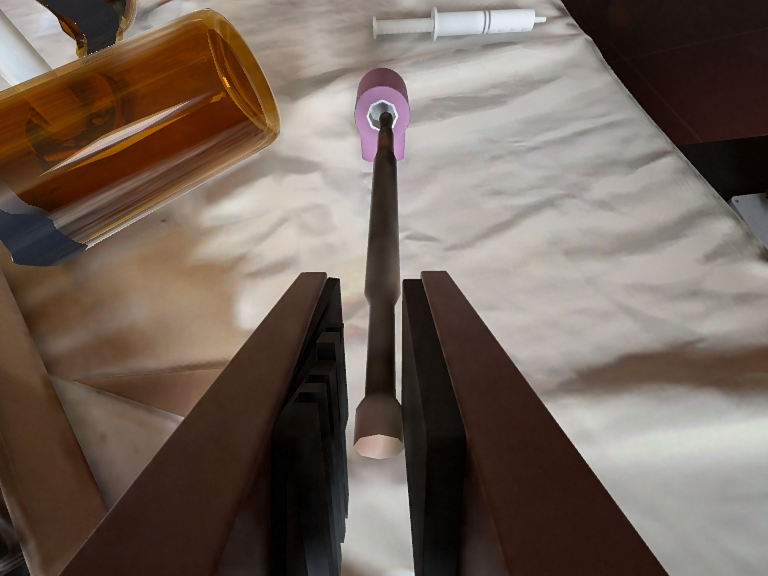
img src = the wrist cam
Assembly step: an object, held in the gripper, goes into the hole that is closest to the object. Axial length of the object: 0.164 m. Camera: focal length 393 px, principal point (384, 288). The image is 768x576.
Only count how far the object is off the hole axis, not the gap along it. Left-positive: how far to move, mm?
2 mm
